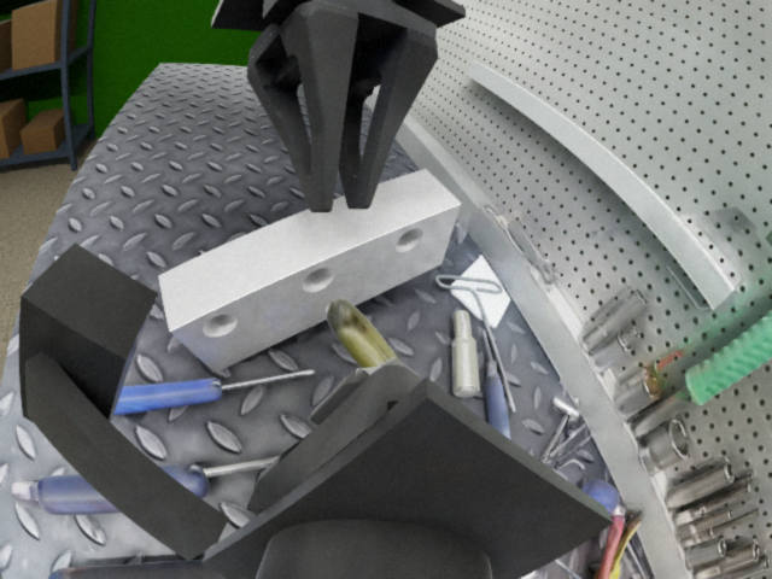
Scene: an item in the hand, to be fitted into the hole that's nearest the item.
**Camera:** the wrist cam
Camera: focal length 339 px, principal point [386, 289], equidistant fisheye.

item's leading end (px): [333, 304]
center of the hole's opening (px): [318, 280]
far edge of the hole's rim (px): [323, 288]
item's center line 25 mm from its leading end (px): [361, 339]
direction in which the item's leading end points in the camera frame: [-0.63, -0.69, 0.36]
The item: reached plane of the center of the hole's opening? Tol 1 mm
no
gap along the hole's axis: 1.50 cm
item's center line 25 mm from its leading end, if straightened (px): [355, 342]
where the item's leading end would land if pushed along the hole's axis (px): [321, 284]
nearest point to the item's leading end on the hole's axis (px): [331, 301]
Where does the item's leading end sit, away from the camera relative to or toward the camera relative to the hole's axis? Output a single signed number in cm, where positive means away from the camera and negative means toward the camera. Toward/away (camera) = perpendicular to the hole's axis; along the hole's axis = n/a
0.47
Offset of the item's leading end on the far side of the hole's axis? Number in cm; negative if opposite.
0.47
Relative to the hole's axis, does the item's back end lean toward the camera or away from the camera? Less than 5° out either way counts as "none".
none
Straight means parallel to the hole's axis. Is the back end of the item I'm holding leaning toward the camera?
No.
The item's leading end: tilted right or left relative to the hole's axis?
left
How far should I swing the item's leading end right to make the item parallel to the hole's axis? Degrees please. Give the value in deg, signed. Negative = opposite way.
7
